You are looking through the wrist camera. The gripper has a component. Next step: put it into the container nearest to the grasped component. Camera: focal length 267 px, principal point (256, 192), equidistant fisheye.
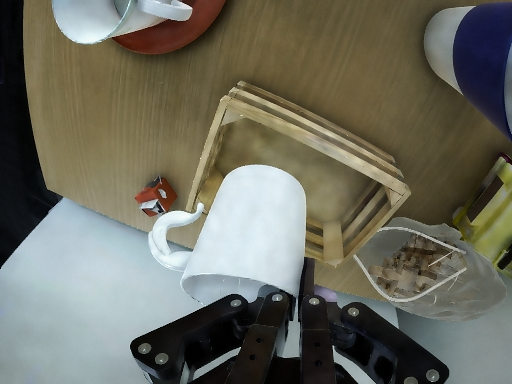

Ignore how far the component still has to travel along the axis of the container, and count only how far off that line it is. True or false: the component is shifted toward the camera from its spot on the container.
True
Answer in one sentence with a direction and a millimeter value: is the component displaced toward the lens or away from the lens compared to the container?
It is displaced 7.6 mm toward the lens.
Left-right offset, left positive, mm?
23.6 mm
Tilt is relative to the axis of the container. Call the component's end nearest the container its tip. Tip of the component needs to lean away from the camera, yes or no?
Yes
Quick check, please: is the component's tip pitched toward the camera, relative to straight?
Yes
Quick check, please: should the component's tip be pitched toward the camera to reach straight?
No
